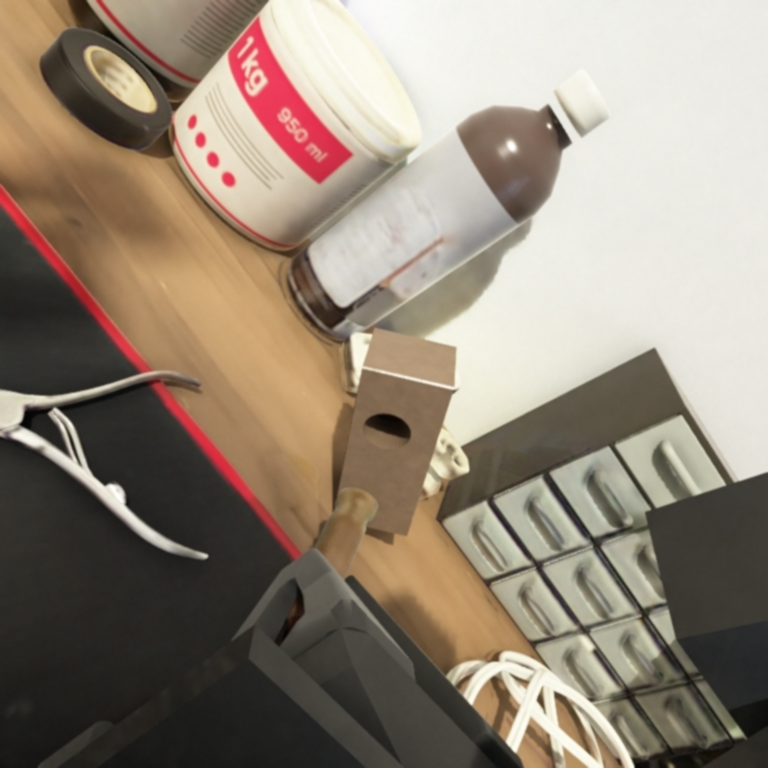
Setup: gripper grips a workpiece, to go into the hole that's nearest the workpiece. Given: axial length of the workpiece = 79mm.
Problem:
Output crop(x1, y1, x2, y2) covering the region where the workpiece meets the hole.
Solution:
crop(250, 350, 480, 580)
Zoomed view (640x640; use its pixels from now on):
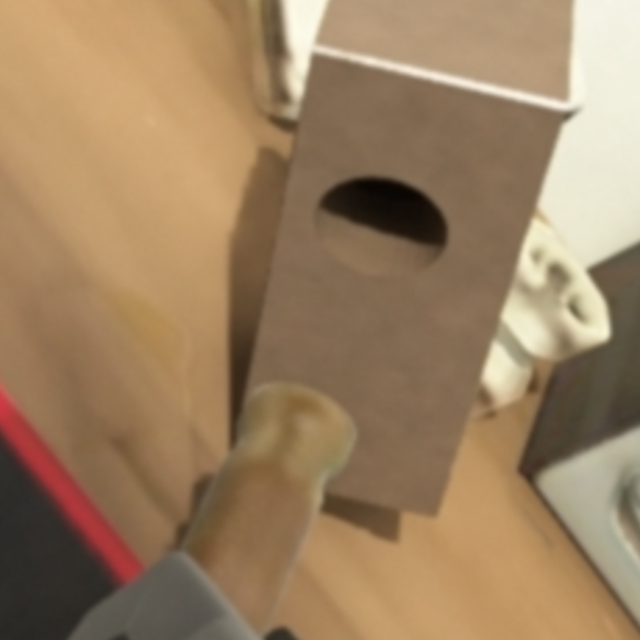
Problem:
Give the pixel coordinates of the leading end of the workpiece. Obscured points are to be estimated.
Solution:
[304, 415]
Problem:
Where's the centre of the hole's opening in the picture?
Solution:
[380, 227]
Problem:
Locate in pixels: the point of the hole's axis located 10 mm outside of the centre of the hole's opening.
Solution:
[371, 270]
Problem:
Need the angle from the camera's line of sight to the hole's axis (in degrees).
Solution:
39
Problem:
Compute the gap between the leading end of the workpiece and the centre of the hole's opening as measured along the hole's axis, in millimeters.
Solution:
34.9
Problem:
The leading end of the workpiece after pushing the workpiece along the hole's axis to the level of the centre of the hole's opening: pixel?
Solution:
[343, 250]
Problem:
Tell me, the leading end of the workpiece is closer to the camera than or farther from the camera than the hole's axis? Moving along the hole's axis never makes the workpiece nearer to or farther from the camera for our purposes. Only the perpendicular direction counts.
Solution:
farther
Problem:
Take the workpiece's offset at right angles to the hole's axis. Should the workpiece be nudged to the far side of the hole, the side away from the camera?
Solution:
No
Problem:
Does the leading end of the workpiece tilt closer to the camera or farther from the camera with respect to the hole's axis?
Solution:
closer
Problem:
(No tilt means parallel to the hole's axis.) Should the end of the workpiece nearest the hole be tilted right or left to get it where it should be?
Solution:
left
